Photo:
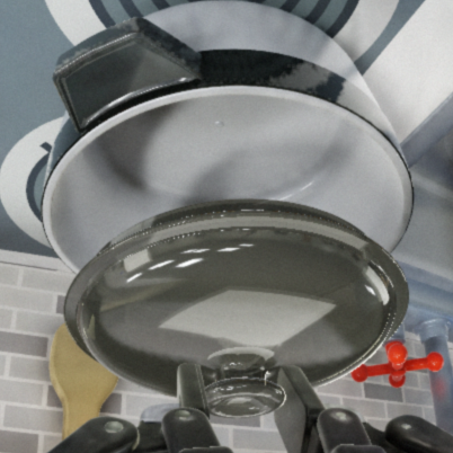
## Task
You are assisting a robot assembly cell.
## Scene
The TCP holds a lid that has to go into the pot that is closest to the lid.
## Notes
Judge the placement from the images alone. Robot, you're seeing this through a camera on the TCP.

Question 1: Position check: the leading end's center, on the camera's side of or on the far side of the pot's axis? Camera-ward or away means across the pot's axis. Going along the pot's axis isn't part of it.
Far side
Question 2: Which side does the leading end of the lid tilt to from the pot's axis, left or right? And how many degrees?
1 degree left
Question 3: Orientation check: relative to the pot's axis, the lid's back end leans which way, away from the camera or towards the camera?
Towards
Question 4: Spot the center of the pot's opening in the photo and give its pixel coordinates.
(229, 234)
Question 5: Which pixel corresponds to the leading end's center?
(236, 304)
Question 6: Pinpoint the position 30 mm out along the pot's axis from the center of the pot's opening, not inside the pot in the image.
(235, 315)
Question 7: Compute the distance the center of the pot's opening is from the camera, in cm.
16.6 cm
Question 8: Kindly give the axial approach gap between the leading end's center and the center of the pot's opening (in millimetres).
13
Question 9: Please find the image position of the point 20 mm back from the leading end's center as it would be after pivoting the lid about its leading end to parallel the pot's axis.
(238, 355)
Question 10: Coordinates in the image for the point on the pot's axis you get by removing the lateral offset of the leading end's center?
(232, 268)
